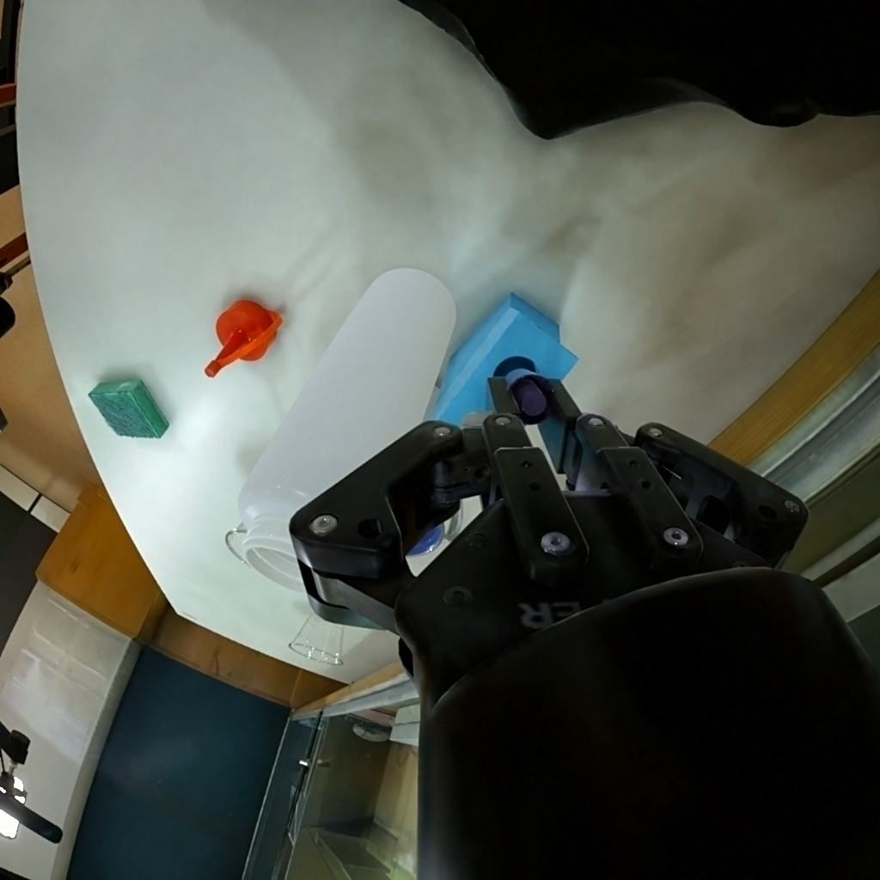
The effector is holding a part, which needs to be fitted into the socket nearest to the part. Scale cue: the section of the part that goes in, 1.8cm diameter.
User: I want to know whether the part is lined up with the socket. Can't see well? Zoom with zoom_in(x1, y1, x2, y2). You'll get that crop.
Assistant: zoom_in(450, 330, 550, 430)
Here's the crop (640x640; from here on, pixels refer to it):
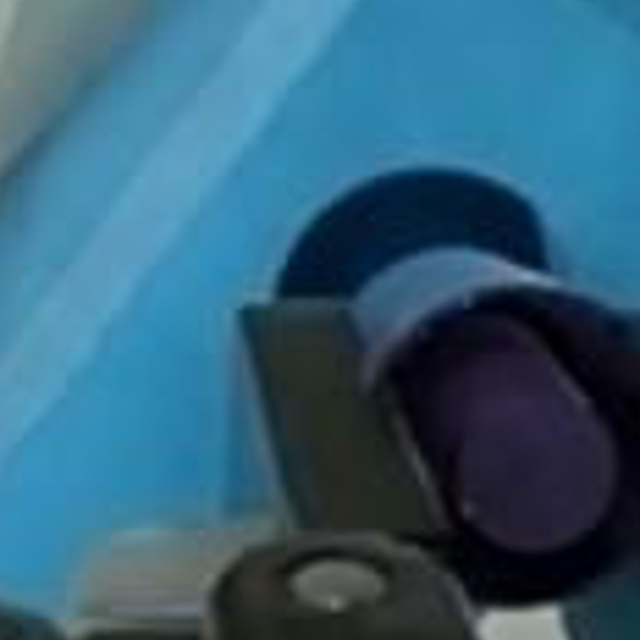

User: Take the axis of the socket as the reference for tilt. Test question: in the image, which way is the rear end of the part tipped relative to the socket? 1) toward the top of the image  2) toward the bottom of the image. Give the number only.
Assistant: 1

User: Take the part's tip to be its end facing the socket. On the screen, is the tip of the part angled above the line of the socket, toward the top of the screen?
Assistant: No

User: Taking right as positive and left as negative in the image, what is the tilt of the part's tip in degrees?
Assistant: -3°

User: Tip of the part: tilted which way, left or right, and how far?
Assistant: 3° to the left

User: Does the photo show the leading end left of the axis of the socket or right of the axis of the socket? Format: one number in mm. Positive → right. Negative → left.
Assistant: -0.1

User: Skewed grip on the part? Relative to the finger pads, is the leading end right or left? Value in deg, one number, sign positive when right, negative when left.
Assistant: 1
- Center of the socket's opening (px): [429, 325]
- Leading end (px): [449, 368]
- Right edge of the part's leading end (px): [569, 370]
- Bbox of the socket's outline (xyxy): [271, 168, 586, 477]
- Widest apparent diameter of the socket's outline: 317 px
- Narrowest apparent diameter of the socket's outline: 308 px
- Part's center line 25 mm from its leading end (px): [527, 459]
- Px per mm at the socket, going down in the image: 14.5
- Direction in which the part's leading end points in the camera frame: [0.01, -0.32, 0.95]
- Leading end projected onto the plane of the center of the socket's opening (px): [427, 326]
